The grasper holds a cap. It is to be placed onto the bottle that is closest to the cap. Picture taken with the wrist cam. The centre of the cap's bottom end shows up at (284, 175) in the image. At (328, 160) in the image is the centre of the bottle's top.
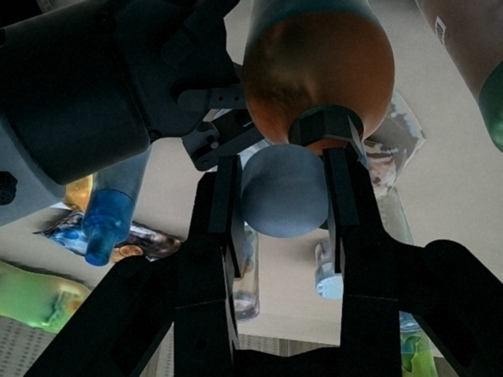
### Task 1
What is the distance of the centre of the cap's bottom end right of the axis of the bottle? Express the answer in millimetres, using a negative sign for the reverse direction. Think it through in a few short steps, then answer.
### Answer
Leading end at (284, 175), bottle at (328, 160)
Gap along the axis ≈ 3.6 mm
Pushed straight on, it lands at (283, 168)
Its miss has a component of 45.2 px left
Scale that way ≈ 2.83 px/mm
Offset = 45.2 / 2.83 = 16.0 mm
Answer: -16.0

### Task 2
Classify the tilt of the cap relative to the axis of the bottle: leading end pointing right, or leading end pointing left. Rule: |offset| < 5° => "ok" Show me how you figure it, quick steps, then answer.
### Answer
Leading end at (284, 175)
10 mm back along its center line: (284, 195)
If it were straight, that would be at (285, 196)
The difference has a component of 0.3 px left
At about 2.96 px/mm, that's 0.3 / 2.96 = 0.1 mm
Its tail end leans asin(0.1 / 10) = 1° that way, so its leading end points right
Answer: ok

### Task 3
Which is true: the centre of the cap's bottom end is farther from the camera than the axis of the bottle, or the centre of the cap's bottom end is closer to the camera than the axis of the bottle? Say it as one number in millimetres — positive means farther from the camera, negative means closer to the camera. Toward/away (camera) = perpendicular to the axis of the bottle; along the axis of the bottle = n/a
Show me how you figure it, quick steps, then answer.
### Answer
Leading end at (284, 175), bottle at (328, 160)
Gap along the axis ≈ 3.6 mm
Pushed straight on, it lands at (283, 168)
Its miss has a component of 2.7 px farther from the camera
Scale that way ≈ 2.02 px/mm
Offset = 2.7 / 2.02 = 1.3 mm
Answer: 1.3

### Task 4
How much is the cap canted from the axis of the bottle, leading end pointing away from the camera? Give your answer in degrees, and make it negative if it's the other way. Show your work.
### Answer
Leading end at (284, 175)
10 mm back along its center line: (284, 195)
If it were straight, that would be at (285, 196)
The difference has a component of 1.1 px closer to the camera
At about 2.0 px/mm, that's 1.1 / 2.0 = 0.6 mm
Its tail end leans asin(0.6 / 10) = 3° that way, so its leading end points farther from the camera
Answer: 3

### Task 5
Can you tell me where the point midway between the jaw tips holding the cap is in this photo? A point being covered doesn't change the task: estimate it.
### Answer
(282, 183)

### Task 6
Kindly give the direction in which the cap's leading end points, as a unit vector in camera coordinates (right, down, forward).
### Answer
[0.03, -0.69, 0.72]
